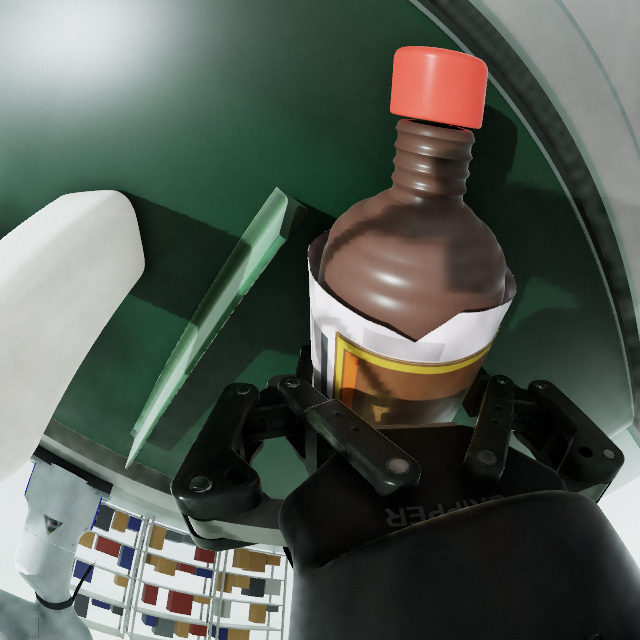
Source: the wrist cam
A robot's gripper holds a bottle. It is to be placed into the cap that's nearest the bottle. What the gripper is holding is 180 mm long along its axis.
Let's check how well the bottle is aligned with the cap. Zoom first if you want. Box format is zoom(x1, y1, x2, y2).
zoom(280, 60, 540, 320)
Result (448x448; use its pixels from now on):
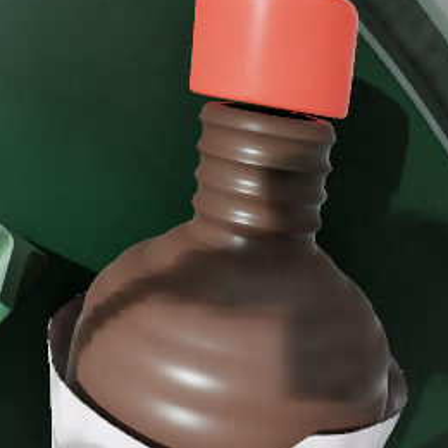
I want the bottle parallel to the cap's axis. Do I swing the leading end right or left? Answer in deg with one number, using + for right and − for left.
0.4
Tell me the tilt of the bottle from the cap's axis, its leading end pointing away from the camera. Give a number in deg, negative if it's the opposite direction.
0.0
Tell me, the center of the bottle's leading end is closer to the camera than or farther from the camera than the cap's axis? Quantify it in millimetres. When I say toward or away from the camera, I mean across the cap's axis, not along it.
Unclear from this view: somewhere between 14 mm closer and 13 mm farther. I'd look again from closer, or from another side.
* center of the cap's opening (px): [268, 101]
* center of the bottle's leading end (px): [269, 111]
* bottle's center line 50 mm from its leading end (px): [232, 353]
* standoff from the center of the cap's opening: 2 mm
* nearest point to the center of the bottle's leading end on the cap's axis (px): [267, 110]
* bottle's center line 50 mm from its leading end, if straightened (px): [231, 353]
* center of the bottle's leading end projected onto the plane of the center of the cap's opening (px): [270, 101]
